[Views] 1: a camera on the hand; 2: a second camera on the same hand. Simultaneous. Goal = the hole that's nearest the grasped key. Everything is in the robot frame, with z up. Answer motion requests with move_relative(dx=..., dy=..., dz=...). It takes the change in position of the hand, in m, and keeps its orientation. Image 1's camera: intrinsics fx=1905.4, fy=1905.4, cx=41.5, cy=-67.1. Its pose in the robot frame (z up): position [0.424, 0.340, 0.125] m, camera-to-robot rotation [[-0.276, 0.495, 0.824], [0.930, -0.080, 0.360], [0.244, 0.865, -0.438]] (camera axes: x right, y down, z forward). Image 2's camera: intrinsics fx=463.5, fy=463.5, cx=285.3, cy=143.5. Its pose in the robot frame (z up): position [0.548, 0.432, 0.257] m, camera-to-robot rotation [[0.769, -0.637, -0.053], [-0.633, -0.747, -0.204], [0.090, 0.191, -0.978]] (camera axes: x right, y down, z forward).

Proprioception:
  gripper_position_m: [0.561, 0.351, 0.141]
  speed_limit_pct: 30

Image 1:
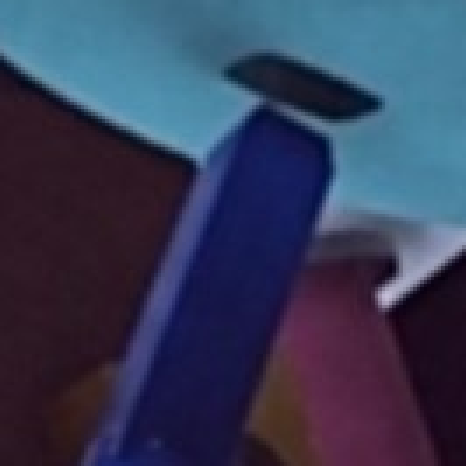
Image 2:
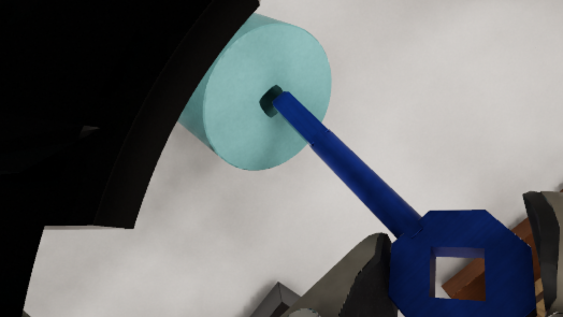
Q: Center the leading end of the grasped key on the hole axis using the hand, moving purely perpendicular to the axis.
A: move_relative(dx=-0.002, dy=0.000, dz=0.000)
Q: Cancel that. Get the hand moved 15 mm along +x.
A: move_relative(dx=0.015, dy=0.000, dz=0.000)
